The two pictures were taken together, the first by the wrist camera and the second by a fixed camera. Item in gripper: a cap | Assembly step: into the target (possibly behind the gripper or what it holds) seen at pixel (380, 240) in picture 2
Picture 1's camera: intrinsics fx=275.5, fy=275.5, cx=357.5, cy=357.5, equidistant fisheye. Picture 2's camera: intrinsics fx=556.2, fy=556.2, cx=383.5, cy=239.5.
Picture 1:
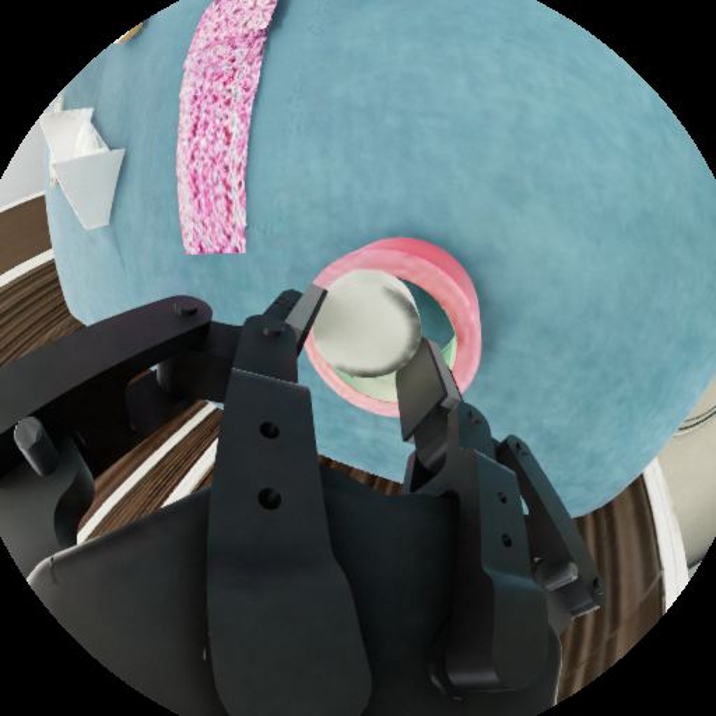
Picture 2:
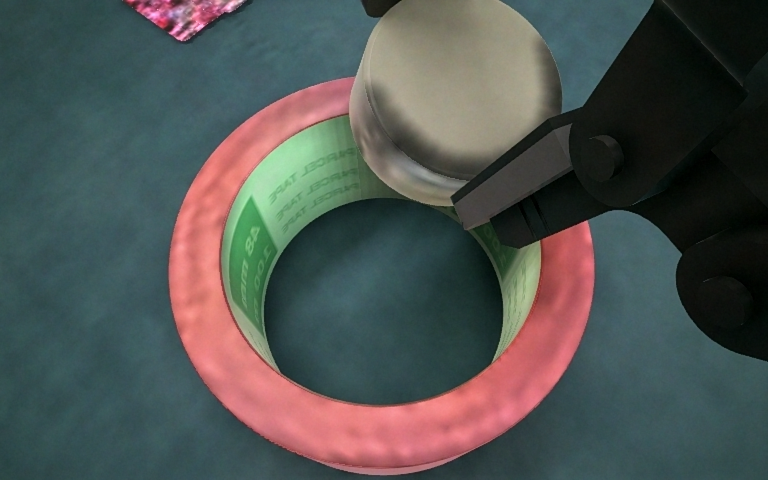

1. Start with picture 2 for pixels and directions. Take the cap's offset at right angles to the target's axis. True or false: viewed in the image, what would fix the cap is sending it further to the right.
False

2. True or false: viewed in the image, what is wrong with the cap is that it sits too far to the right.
True

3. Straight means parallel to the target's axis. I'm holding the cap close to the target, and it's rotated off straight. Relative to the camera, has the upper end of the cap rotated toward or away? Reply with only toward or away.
toward

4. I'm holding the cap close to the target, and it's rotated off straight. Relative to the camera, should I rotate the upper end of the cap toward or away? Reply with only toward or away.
away

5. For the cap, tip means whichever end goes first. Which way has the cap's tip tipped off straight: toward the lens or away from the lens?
Away from the lens, by 11°.

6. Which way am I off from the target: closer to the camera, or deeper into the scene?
Deeper into the scene.

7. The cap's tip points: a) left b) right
a

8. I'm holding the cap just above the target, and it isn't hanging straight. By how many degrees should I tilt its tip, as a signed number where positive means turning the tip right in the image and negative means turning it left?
14°
